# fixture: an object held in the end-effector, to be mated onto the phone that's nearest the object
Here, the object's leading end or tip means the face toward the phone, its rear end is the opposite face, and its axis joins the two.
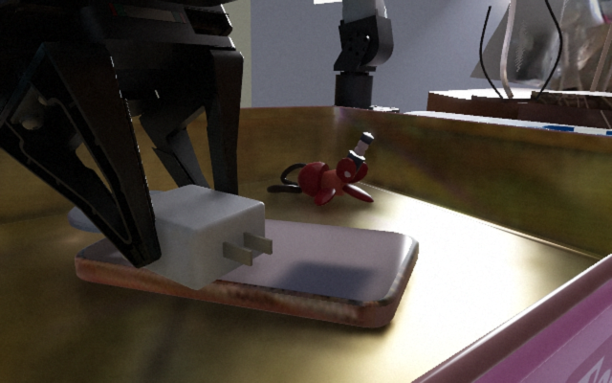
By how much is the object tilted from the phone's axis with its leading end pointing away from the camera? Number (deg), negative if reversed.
0
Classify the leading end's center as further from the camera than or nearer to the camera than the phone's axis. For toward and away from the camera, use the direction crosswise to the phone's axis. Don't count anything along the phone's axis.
Nearer
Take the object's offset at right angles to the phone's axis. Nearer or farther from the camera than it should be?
nearer
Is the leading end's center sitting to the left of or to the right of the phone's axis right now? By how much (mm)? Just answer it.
Left, 28.8 mm
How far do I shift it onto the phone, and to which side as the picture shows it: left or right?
28.8 mm to the right
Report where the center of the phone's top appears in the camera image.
(258, 244)
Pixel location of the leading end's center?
(195, 256)
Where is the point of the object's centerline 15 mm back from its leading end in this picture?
(193, 224)
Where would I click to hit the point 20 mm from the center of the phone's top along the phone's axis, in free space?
(257, 205)
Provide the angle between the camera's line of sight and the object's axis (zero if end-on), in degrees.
64 degrees
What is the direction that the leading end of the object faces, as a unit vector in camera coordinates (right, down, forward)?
[-0.02, 0.95, 0.30]
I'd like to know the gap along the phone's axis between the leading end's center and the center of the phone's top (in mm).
2.1 mm
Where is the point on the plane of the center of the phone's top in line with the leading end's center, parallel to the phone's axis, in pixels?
(195, 260)
